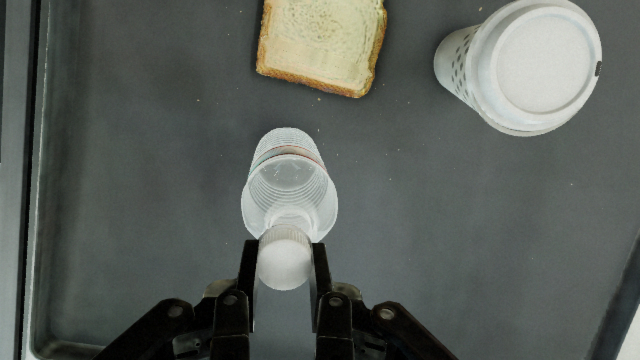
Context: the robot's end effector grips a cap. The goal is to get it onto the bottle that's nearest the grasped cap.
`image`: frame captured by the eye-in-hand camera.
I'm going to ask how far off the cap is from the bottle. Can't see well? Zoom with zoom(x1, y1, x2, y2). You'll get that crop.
zoom(230, 200, 330, 300)
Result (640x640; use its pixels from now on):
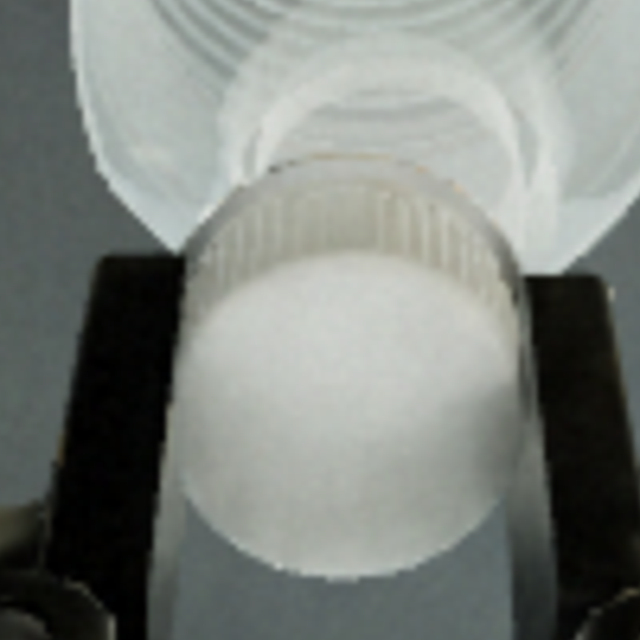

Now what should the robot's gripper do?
Move the cap 3.4 mm to the right and 2.0 mm toward the viewer. Then push it straight on.

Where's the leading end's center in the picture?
[346, 317]

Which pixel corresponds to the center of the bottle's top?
[390, 216]

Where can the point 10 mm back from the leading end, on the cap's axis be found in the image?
[347, 380]

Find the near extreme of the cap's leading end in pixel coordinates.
[344, 148]

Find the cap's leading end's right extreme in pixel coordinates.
[528, 312]

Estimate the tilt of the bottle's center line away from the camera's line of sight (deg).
22.6

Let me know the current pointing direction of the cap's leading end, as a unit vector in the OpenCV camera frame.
[-0.09, -0.29, 0.95]
